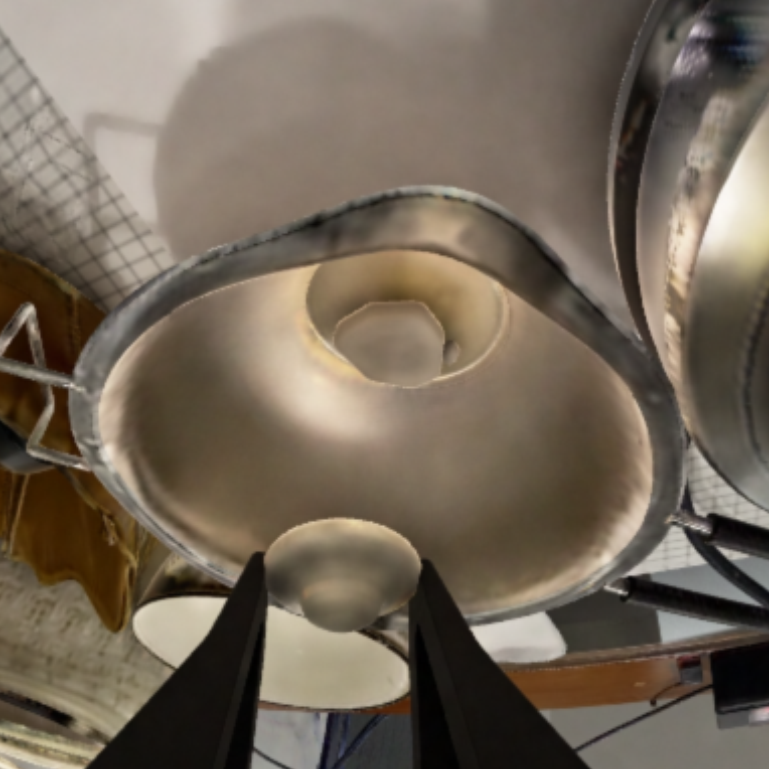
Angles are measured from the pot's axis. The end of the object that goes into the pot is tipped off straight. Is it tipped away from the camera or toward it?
away
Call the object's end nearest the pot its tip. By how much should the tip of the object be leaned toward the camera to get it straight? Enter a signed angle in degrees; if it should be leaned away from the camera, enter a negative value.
7.5°
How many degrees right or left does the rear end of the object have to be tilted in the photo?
8.3° left.
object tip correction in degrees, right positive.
8.3
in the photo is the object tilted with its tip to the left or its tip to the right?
left
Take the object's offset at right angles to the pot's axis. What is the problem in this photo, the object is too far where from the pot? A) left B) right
A
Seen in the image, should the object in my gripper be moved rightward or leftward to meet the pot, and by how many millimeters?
Rightward, 4.3 mm
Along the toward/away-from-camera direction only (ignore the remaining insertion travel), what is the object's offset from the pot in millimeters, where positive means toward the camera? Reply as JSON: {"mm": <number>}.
{"mm": -22.4}
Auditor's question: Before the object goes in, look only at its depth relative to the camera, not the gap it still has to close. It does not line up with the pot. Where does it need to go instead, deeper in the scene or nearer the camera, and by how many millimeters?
Nearer the camera, 22.4 mm
